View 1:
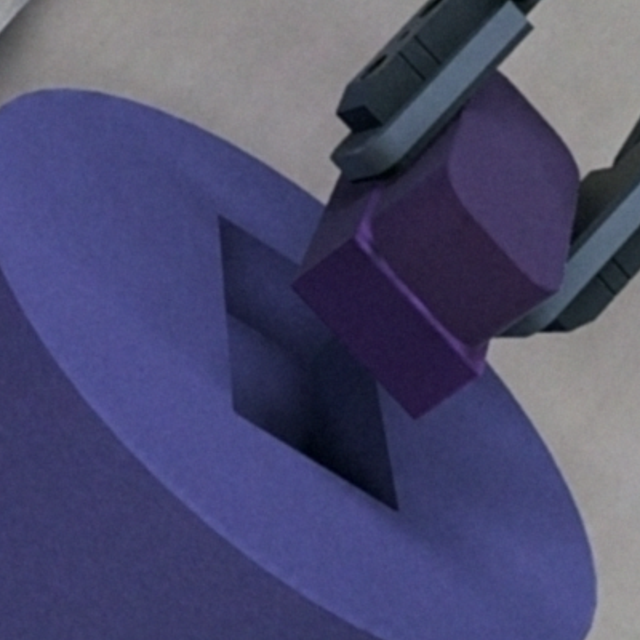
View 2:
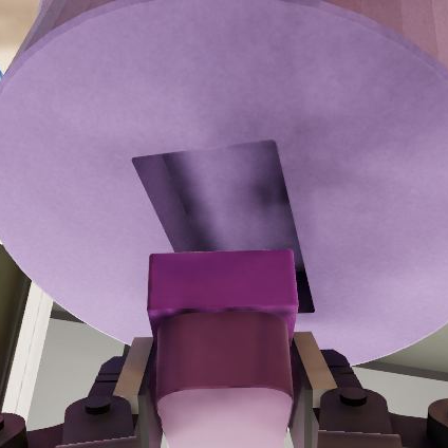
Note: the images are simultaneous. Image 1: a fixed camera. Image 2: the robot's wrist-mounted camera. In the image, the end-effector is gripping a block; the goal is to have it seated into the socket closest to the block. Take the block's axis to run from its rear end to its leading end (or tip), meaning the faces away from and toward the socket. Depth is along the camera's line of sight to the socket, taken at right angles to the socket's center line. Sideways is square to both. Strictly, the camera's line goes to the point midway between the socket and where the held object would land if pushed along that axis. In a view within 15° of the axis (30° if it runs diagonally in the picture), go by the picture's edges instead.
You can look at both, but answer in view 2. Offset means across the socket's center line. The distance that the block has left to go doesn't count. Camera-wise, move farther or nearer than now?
Nearer
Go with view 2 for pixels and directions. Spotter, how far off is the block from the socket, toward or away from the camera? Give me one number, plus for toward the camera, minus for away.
-3.8 mm
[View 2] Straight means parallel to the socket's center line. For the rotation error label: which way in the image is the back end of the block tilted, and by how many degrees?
Right, 9.6°
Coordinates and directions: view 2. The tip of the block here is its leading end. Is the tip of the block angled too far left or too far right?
Too far left
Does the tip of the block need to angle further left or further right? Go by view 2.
Further right
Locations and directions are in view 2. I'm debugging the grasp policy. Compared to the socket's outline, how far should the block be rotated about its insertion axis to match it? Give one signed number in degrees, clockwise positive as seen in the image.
-14.5°
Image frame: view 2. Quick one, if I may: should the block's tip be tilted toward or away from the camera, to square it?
Away
